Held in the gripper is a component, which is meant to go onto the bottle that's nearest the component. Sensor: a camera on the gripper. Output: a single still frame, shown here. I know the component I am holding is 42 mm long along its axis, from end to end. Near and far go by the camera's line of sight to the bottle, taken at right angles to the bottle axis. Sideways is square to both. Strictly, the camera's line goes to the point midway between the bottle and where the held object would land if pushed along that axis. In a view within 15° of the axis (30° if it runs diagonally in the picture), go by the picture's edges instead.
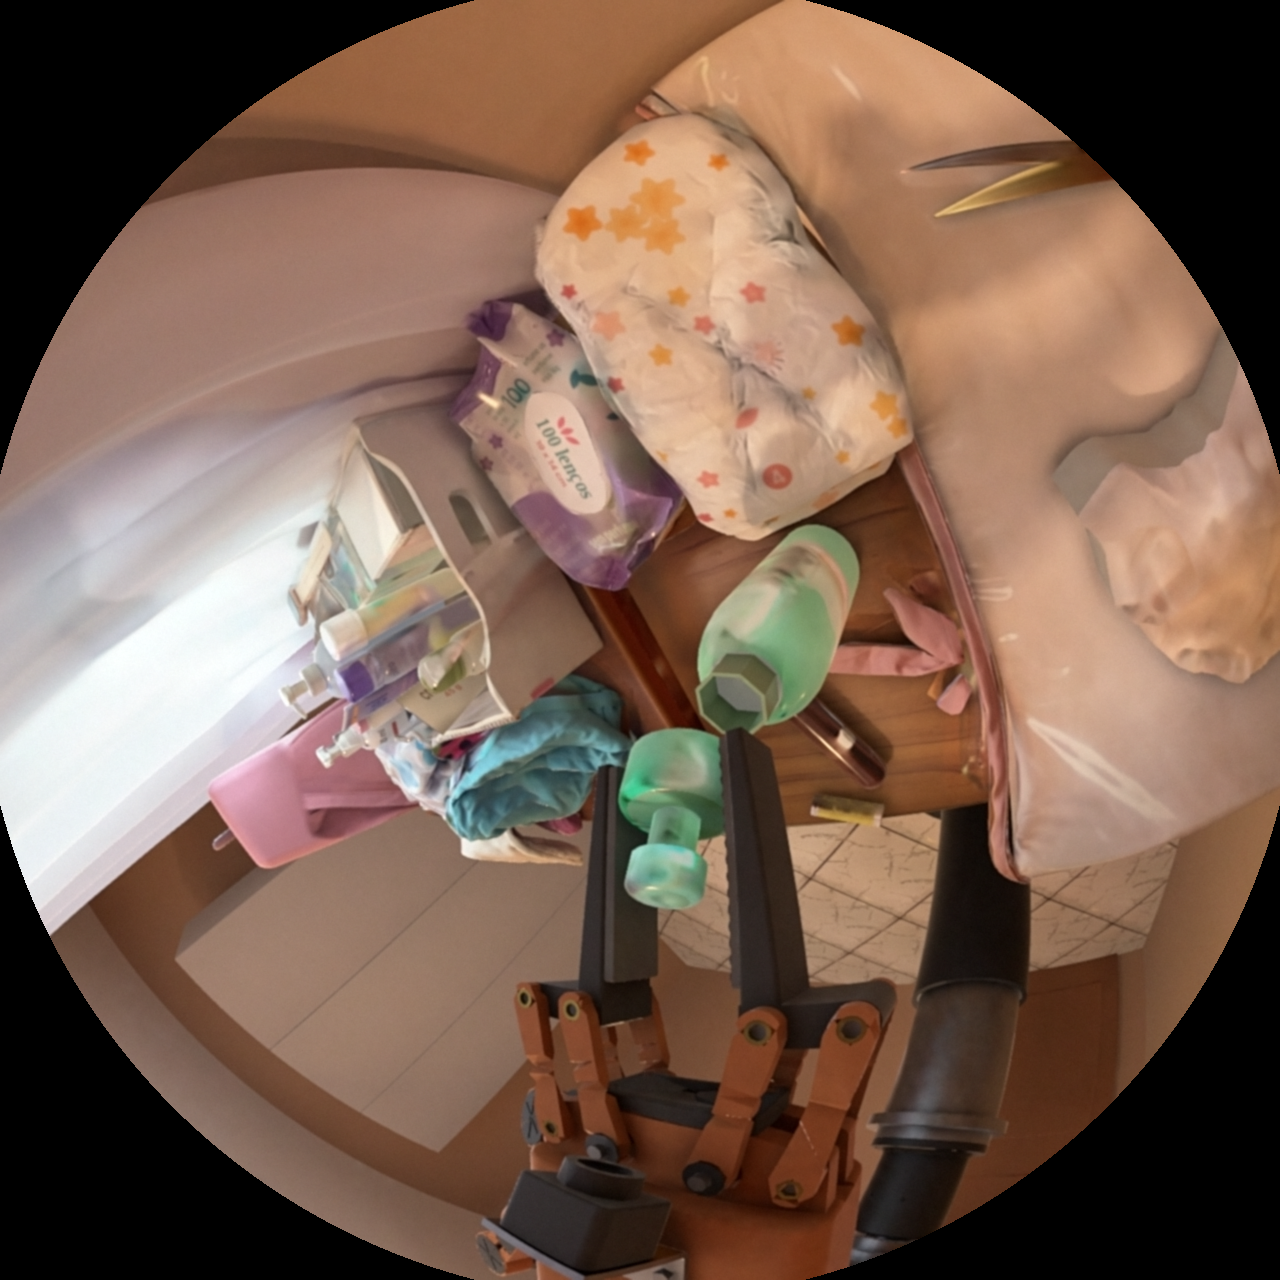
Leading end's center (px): (686, 764)
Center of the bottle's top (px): (730, 705)
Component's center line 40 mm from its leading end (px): (663, 891)
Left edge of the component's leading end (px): (632, 746)
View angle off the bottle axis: 41 deg
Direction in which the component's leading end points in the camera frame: [0.20, -0.62, 0.76]
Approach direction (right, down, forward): [0.52, -0.43, 0.74]
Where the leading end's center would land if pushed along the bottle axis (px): (731, 700)
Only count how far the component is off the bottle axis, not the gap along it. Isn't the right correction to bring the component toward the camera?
No
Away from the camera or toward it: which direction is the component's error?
Toward the camera.
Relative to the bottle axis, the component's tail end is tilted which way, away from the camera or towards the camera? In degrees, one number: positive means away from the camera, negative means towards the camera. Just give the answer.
1
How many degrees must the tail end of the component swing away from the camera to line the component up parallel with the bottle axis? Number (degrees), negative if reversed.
-1
